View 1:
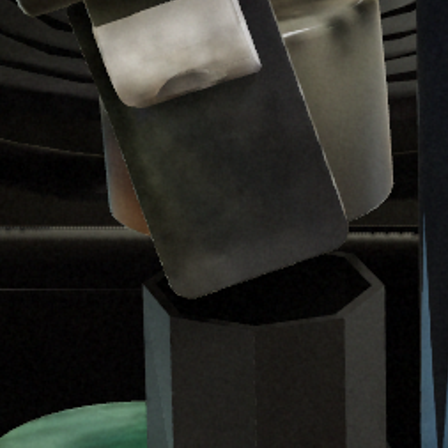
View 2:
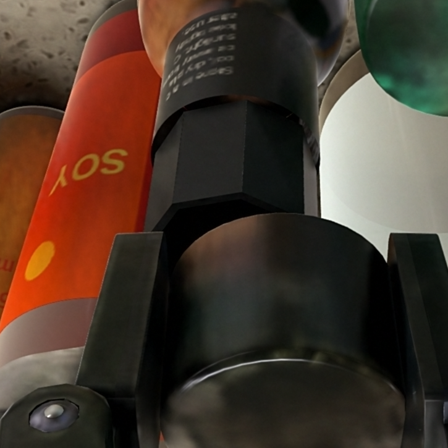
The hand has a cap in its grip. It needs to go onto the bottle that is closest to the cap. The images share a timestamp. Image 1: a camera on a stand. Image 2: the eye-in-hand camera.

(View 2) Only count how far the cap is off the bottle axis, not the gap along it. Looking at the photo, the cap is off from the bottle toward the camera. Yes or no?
Yes
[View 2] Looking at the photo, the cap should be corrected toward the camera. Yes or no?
No
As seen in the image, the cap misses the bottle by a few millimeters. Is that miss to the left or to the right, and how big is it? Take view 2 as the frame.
To the right, 8 mm
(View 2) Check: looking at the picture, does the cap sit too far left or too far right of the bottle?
Too far right
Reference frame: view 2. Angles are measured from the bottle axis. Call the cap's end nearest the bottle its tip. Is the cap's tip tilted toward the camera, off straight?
No.
